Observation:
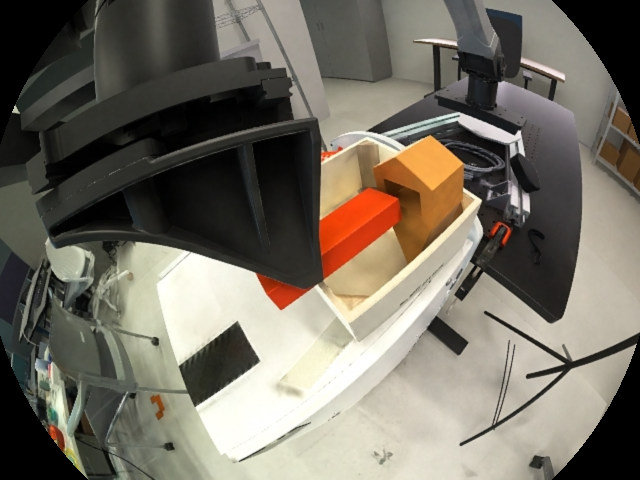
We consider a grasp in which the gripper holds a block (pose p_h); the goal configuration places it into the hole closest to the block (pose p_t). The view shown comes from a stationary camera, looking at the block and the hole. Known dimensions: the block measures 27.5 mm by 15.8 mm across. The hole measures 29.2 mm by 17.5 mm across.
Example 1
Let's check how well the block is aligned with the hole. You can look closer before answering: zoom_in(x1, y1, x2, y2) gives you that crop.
zoom_in(290, 120, 460, 290)
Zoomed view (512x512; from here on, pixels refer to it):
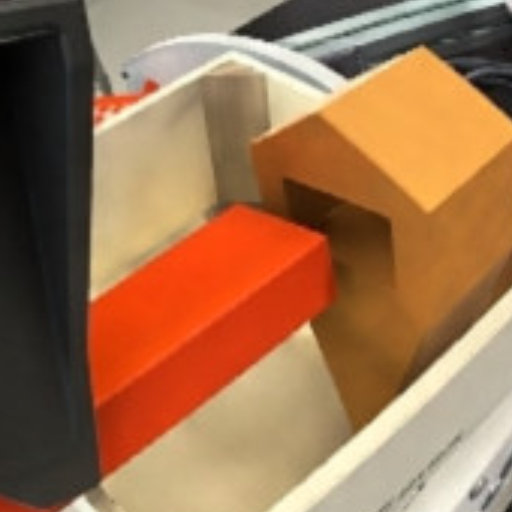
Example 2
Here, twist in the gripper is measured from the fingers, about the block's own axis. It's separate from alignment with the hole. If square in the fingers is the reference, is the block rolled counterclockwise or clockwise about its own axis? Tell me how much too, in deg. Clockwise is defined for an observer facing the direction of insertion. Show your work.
Across its leading end, its midline runs from (279, 216) to (294, 277)
Square in the fingers, that would run from (277, 216) to (296, 278)
So it's rolled about 5° clockwise
Answer: clockwise, 5°
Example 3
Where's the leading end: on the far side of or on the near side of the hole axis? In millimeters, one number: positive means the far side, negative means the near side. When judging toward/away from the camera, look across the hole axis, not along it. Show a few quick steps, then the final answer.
Leading end at (287, 247), hole at (338, 230)
Gap along the axis ≈ 6.0 mm
Pushed straight in, it lands at (306, 233)
Its miss has a component of 27.2 px to the far side
Scale that way ≈ 2.54 px/mm
Offset = 27.2 / 2.54 = 10.7 mm
Answer: 10.7
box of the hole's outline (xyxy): [281, 175, 396, 290]
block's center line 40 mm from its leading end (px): (142, 353)
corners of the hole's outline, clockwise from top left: (281, 175), (390, 218), (396, 290), (294, 241)
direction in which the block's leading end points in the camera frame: [0.80, -0.56, 0.21]
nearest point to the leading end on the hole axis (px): (319, 245)
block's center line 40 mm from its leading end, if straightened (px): (143, 355)
